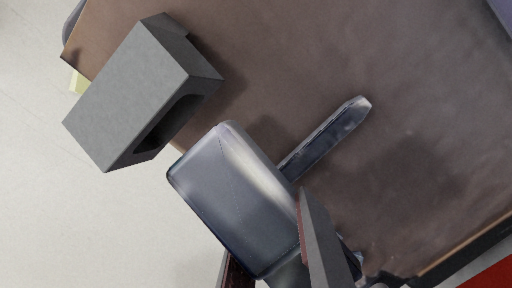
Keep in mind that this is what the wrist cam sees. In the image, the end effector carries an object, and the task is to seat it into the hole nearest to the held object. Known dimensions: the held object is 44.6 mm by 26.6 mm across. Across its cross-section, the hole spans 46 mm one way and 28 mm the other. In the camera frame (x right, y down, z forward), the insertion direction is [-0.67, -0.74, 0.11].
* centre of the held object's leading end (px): [197, 144]
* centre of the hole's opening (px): [169, 124]
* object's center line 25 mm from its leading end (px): [228, 179]
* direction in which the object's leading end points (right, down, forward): [-0.65, -0.76, 0.00]
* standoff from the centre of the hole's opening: 19.4 mm
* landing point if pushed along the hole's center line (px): [174, 117]
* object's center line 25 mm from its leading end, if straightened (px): [228, 179]
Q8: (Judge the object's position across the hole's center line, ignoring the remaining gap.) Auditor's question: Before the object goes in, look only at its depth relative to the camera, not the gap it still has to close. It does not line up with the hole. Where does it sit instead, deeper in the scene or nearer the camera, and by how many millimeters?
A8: Nearer the camera, 4.0 mm
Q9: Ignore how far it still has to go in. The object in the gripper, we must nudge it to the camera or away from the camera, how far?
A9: Away from the camera, 4.0 mm.
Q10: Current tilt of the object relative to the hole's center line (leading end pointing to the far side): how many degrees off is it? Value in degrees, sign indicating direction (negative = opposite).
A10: -6
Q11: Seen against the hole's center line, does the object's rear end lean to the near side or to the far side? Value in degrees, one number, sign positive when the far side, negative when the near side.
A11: 6
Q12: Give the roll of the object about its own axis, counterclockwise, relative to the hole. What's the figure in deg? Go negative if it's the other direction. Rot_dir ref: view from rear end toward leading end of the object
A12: -3
